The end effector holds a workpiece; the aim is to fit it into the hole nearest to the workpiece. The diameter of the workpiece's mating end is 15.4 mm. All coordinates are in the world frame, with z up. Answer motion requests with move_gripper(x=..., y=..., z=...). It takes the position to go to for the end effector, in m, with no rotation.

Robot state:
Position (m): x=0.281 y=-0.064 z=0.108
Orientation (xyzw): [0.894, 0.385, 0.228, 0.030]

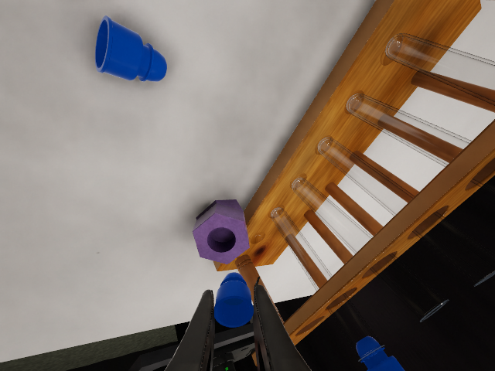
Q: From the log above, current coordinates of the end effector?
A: x=0.281 y=-0.064 z=0.108
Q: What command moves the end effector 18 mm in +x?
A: move_gripper(x=0.299, y=-0.064, z=0.108)
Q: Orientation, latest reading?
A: [0.894, 0.385, 0.228, 0.030]
